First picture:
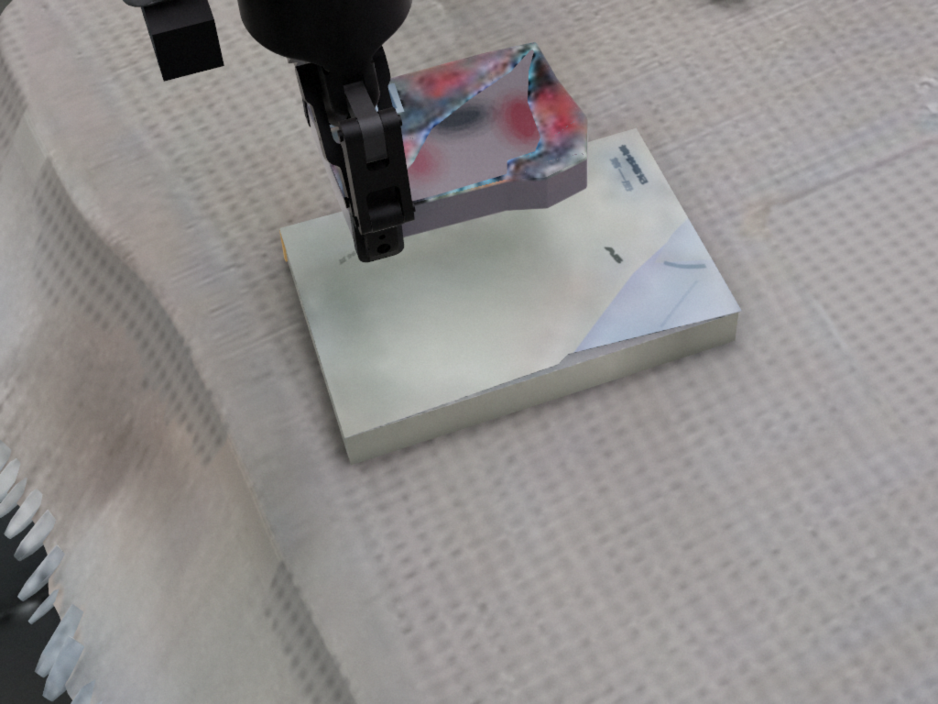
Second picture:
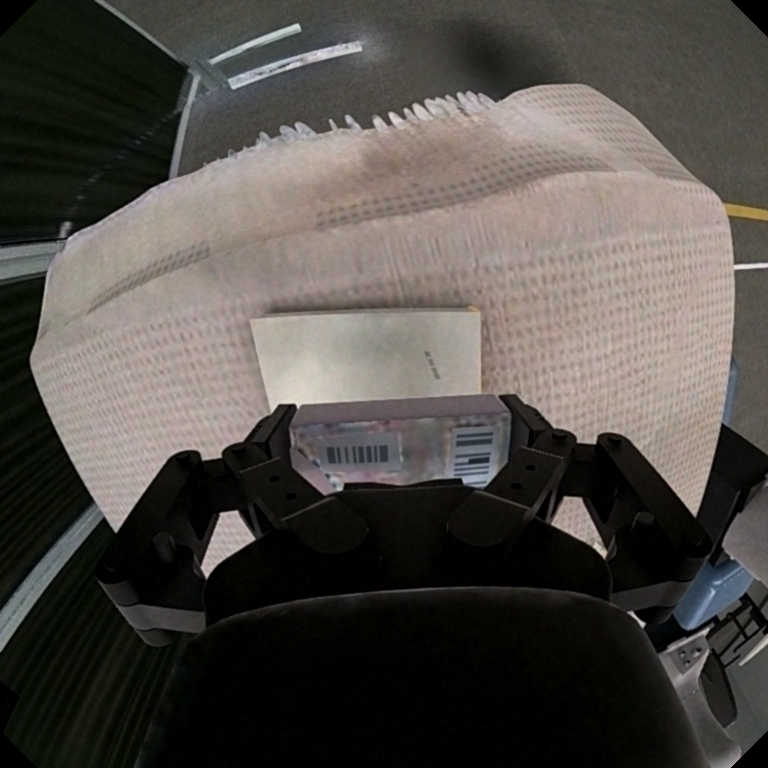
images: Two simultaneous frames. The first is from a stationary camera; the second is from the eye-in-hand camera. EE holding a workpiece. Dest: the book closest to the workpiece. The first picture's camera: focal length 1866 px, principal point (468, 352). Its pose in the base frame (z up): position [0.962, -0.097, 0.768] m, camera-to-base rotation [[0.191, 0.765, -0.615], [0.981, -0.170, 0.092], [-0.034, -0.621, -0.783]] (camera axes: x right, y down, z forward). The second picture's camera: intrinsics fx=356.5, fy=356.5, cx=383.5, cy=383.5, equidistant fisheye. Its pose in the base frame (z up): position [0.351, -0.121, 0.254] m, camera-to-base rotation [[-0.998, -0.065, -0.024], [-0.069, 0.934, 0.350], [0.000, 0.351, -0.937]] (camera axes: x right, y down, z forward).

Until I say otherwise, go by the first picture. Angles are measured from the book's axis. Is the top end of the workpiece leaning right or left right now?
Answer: Left
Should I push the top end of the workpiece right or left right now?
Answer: Right
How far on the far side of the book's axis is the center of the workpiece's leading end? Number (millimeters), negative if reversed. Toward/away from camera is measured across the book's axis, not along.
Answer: +6.0
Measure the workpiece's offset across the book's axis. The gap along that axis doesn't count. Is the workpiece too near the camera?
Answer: No
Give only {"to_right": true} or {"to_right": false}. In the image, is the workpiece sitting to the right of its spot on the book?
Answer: {"to_right": false}
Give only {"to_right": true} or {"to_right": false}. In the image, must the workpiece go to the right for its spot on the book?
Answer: {"to_right": true}
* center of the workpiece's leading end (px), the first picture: (457, 163)
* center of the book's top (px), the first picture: (499, 272)
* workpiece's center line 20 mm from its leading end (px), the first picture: (454, 133)
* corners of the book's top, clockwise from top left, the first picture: (265, 231), (636, 126), (746, 314), (345, 436)
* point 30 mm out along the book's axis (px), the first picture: (498, 232)
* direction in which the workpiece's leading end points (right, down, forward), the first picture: [0.06, 0.63, 0.78]
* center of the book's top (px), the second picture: (378, 459)
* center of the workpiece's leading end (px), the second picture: (396, 512)
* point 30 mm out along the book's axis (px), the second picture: (377, 485)
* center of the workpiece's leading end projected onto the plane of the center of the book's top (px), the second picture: (392, 438)
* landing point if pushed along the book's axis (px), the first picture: (463, 265)
